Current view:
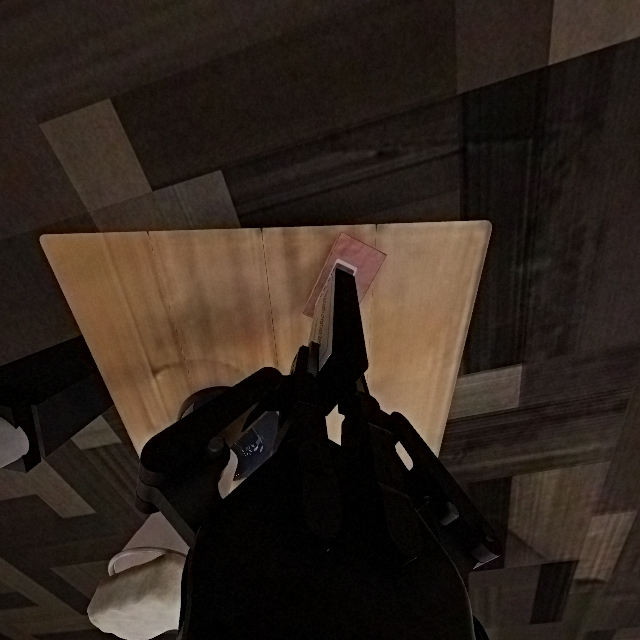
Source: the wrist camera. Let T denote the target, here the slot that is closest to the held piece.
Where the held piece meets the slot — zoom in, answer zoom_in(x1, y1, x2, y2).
zoom_in(240, 200, 460, 420)
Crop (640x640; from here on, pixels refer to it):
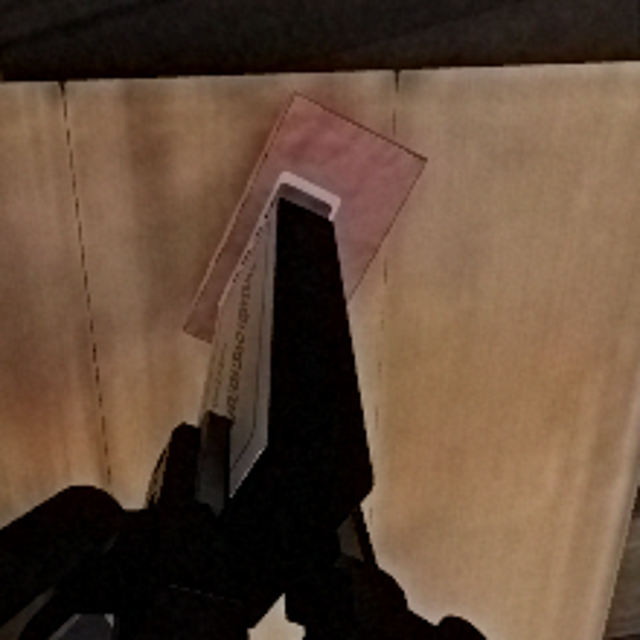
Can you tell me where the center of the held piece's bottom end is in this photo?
(272, 269)
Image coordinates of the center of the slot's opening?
(277, 255)
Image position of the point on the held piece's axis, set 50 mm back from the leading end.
(269, 337)
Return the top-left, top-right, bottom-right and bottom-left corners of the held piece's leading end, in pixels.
(278, 194), (334, 220), (268, 334), (217, 312)
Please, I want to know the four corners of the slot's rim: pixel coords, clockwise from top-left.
(282, 180), (334, 206), (273, 323), (224, 301)
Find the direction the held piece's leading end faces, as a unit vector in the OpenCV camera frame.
[0.08, -0.55, 0.83]
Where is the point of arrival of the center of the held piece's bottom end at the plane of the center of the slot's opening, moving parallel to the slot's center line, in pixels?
(269, 255)
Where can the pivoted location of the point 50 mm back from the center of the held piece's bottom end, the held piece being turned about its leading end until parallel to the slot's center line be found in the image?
(281, 304)
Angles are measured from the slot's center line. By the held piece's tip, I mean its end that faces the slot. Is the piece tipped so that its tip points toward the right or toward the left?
Its tip points toward the right.
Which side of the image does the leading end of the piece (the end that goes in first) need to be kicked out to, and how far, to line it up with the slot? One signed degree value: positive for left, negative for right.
4°
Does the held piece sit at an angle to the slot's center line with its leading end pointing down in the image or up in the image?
up
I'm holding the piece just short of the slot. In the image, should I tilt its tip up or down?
Down
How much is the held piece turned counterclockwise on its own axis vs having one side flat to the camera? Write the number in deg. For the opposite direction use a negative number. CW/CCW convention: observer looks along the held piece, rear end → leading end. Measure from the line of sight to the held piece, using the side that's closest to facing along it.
-24
